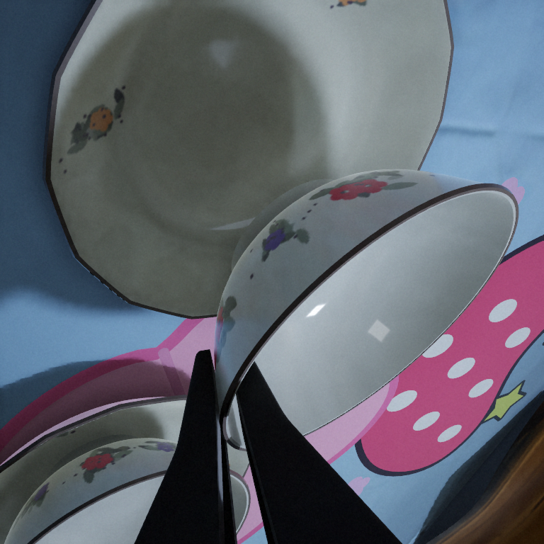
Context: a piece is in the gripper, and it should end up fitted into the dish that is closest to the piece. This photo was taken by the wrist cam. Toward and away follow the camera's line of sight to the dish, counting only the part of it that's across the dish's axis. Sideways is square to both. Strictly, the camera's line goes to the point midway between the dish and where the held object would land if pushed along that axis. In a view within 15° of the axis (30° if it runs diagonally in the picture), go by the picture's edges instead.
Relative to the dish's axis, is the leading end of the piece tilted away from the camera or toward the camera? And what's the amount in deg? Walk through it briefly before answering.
If it were straight, the piece would be seen about 49° from end-on
It's seen about 60° from end-on
Its back end leans 60 - 49 = 11° away from the camera, so its leading end points toward the camera
Answer: toward, 11°
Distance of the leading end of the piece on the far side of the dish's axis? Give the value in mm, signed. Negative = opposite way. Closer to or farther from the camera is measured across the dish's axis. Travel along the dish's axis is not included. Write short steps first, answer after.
Leading end at [292, 237], dish at [278, 144]
Gap along the axis ≈ 7.2 mm
Pushed straight in, it lands at [279, 223]
Its miss has a component of 54.8 px away from the camera
Scale that way ≈ 2.65 px/mm
Offset = 54.8 / 2.65 = 20.7 mm
Answer: 20.7
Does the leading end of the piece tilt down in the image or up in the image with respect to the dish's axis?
up
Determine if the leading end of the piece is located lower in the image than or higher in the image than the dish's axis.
lower
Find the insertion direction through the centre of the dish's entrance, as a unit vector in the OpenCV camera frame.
[-0.49, -0.58, 0.65]
